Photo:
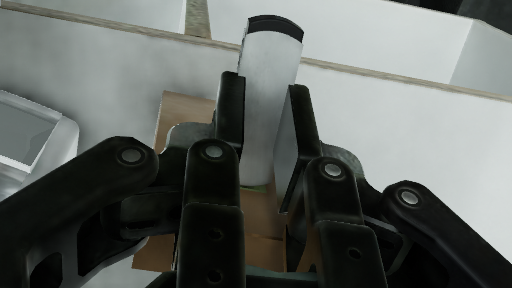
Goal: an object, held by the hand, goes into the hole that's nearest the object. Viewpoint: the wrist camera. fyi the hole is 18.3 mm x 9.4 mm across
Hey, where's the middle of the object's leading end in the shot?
(243, 183)
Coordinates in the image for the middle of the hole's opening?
(232, 179)
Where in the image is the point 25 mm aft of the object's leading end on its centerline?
(257, 114)
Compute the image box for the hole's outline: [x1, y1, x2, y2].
[205, 167, 260, 190]
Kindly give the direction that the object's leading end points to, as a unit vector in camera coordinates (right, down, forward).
[-0.19, 0.90, 0.39]
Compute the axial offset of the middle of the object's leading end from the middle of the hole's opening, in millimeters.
0
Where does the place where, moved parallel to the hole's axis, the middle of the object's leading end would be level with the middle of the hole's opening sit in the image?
(242, 184)
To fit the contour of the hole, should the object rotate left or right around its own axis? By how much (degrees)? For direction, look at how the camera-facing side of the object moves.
1° right
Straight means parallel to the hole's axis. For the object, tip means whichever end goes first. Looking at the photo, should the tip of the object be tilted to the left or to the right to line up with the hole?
To the left.
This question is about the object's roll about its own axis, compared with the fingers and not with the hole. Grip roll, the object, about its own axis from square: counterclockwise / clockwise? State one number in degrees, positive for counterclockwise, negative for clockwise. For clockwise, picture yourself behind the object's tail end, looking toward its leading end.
1
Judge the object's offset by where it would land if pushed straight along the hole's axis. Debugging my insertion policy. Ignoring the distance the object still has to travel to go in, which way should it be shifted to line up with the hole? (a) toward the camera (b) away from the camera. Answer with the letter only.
b
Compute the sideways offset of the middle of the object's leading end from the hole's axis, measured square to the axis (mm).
4
